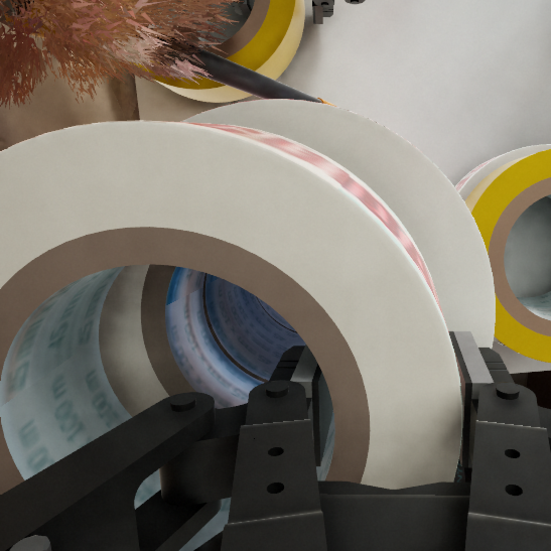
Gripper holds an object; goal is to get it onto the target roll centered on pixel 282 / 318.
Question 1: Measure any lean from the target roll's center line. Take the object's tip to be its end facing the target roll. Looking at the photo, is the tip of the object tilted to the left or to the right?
To the right.
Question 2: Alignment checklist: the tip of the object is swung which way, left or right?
right
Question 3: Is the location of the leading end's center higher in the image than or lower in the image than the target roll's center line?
lower
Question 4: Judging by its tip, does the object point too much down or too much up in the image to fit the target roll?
up
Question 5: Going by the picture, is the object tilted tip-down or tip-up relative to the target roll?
tip-up
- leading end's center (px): (224, 351)
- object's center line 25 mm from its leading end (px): (195, 389)
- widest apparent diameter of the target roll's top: 434 px
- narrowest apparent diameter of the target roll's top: 418 px
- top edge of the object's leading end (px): (205, 123)
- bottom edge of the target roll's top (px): (286, 521)
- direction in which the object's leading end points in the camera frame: [0.00, -0.24, 0.97]
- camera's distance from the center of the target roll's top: 18.3 cm
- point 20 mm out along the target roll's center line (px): (271, 332)
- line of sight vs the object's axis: 29°
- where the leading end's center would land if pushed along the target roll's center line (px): (235, 340)
